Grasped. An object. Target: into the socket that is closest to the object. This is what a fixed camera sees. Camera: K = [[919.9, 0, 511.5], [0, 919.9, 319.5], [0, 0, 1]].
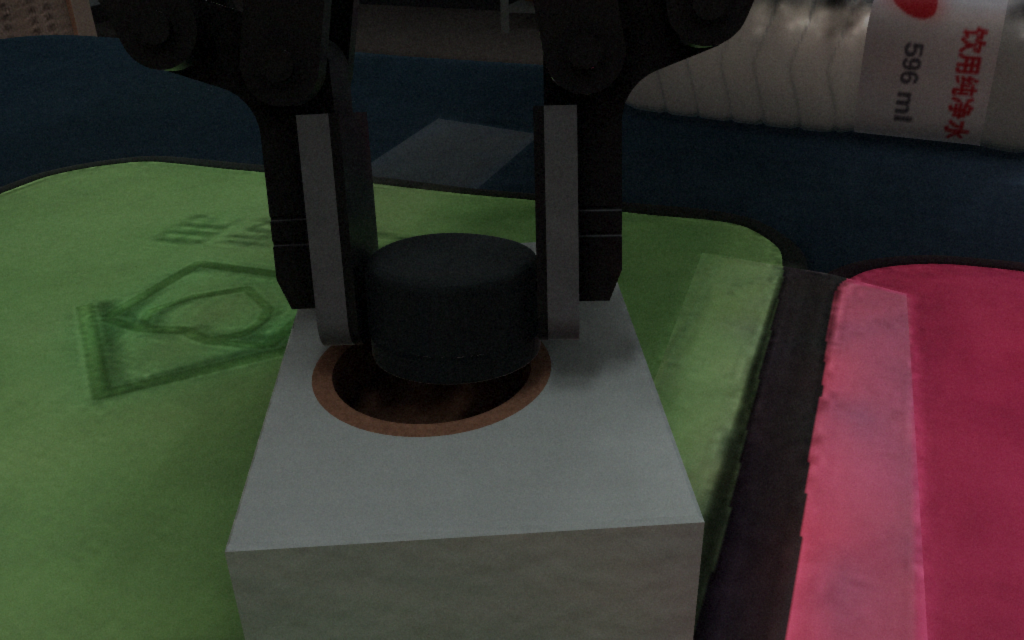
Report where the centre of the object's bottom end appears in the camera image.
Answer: (457, 350)
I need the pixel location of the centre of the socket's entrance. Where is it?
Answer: (432, 366)
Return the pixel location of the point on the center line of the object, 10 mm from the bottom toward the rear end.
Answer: (454, 297)
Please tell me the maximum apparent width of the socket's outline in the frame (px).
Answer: 199
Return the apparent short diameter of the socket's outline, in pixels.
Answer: 104
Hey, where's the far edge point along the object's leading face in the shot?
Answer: (453, 319)
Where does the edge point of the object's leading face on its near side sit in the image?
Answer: (461, 388)
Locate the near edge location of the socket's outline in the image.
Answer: (435, 423)
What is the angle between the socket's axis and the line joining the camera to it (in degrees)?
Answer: 58
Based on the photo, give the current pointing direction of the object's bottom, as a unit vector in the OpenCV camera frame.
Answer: [0.02, 0.93, 0.38]
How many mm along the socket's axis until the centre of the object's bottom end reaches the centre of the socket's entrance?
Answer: 3.5 mm
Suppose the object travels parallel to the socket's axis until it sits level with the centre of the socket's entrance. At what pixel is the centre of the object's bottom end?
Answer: (458, 368)
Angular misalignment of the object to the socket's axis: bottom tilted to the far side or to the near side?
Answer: Near side
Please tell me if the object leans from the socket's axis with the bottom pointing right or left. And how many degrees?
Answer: 1° left
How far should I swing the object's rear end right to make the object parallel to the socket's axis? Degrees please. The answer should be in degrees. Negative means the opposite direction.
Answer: -1
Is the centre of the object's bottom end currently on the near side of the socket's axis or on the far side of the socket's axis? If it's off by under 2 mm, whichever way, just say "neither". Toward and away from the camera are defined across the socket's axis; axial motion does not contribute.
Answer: neither
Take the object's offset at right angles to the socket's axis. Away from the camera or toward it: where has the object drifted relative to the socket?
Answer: Toward it
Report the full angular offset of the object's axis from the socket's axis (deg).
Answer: 7
